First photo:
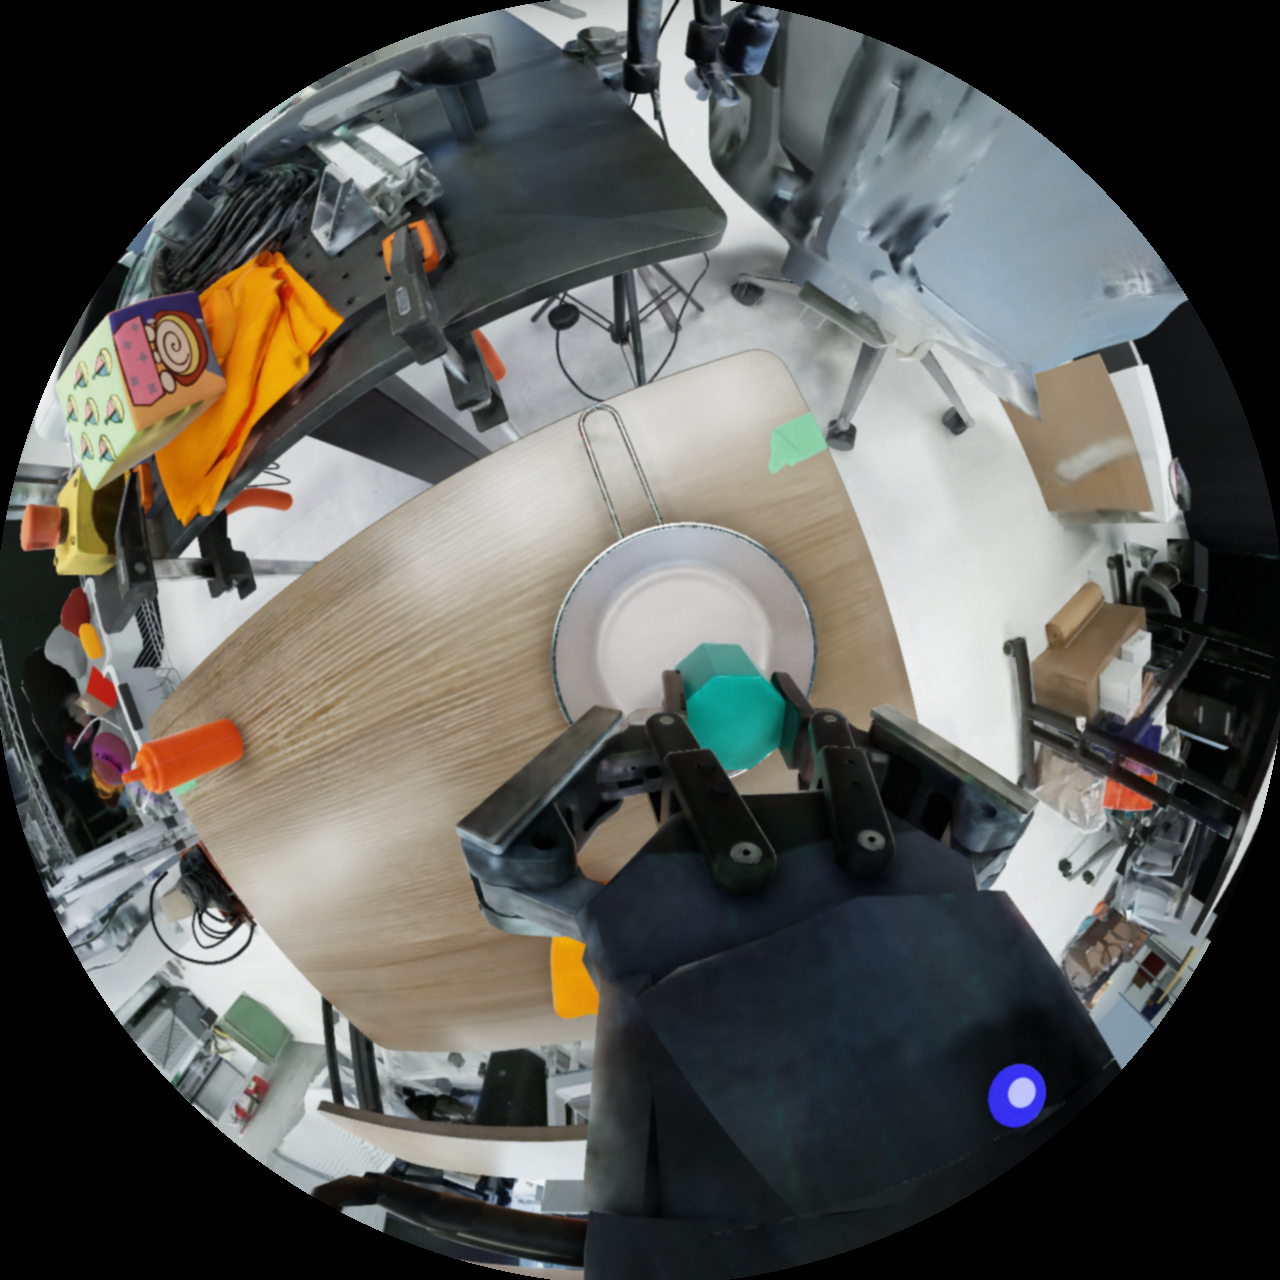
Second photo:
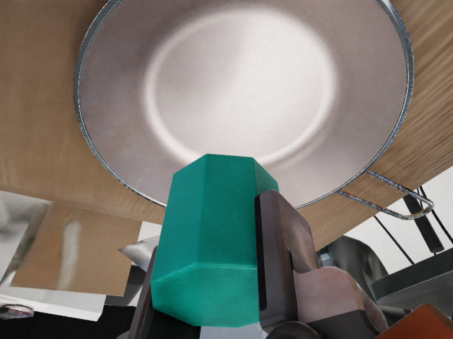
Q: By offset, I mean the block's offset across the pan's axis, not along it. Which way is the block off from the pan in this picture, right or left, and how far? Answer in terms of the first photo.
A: Right, 8.1 mm
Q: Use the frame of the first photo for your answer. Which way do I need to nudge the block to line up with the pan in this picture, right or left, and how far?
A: Left, 8.1 mm
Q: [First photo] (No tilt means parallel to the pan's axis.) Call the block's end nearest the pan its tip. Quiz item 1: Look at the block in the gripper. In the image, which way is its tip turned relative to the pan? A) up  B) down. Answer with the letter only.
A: A
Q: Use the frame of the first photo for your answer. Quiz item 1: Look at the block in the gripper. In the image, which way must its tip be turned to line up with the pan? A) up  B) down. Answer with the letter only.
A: B
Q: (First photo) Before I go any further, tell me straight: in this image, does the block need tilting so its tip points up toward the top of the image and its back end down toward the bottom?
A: No
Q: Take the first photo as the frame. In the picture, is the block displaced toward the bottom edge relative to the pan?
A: Yes
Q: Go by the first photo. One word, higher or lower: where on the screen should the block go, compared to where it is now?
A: higher
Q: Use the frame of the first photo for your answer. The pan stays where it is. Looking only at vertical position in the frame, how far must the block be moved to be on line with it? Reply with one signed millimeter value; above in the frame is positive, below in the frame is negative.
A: +3.5 mm
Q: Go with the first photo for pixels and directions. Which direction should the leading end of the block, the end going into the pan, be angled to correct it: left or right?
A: left
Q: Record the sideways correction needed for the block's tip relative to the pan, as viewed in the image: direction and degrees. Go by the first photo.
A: Left, 2.7°
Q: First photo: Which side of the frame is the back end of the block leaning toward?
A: Left
